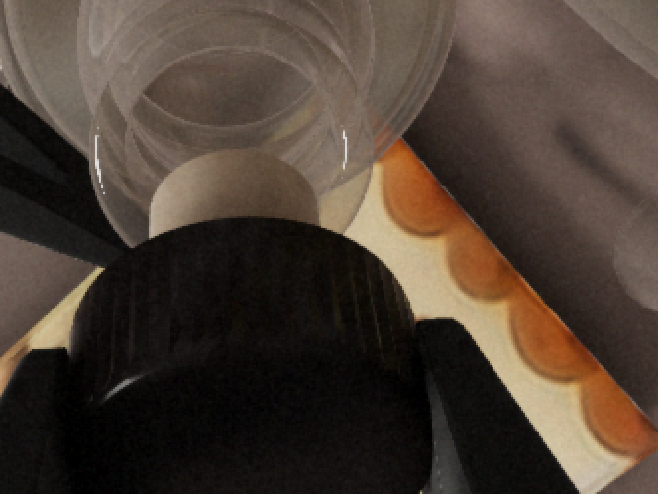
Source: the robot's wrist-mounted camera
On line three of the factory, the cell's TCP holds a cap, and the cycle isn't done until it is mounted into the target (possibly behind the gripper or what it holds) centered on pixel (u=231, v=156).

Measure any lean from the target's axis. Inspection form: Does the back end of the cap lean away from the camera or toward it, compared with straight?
The back end leans 24° away from the camera.
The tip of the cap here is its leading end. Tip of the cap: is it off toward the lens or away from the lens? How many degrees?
Toward the lens, 24°
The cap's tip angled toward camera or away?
toward
